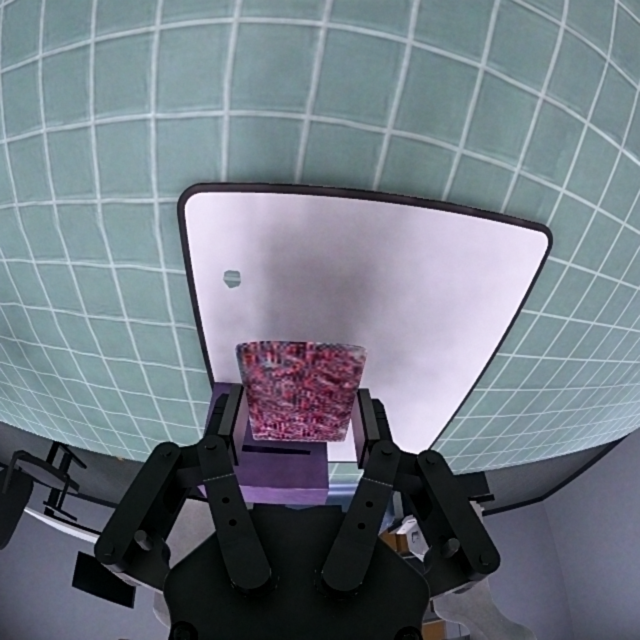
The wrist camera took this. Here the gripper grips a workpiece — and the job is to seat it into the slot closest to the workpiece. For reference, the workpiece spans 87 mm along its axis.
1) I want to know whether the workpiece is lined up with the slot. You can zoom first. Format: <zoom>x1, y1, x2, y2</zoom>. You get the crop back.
<zoom>190, 250, 480, 540</zoom>
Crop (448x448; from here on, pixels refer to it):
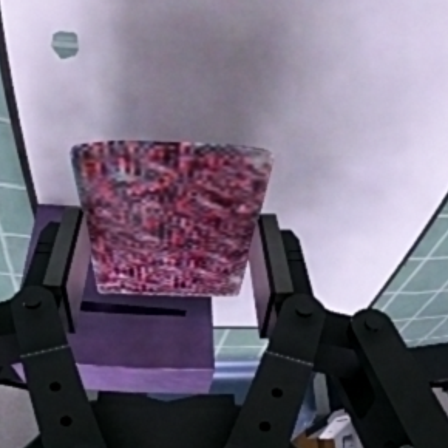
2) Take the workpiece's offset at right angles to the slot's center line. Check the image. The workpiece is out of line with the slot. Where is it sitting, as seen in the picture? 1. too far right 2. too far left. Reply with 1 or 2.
1
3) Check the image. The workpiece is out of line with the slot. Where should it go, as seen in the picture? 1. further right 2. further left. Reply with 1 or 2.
2
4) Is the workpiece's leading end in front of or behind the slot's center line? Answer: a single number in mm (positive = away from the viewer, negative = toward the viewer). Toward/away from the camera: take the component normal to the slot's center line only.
-4.1
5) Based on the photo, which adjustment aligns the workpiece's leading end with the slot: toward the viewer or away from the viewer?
away
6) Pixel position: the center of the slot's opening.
(117, 308)
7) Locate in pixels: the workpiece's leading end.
(168, 294)
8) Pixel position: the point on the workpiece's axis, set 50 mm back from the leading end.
(170, 223)
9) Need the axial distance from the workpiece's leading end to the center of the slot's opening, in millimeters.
19.2 mm
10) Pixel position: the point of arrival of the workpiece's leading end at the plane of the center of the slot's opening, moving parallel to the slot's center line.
(167, 314)
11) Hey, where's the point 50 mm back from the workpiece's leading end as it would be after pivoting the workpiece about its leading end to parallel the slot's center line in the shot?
(172, 223)
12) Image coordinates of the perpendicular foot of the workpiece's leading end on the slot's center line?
(114, 288)
